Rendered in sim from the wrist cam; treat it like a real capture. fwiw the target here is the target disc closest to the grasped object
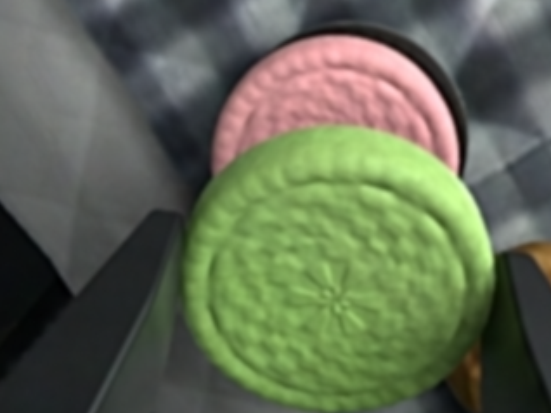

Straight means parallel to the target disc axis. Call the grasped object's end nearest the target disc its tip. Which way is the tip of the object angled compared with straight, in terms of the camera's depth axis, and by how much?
Toward the camera, 8°
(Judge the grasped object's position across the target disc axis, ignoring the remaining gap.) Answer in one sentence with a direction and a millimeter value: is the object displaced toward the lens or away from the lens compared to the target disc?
It is displaced 8 mm away from the lens.
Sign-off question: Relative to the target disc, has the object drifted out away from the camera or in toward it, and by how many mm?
Out away from the camera, 8 mm
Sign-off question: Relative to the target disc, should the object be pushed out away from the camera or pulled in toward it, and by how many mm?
In toward the camera, 8 mm
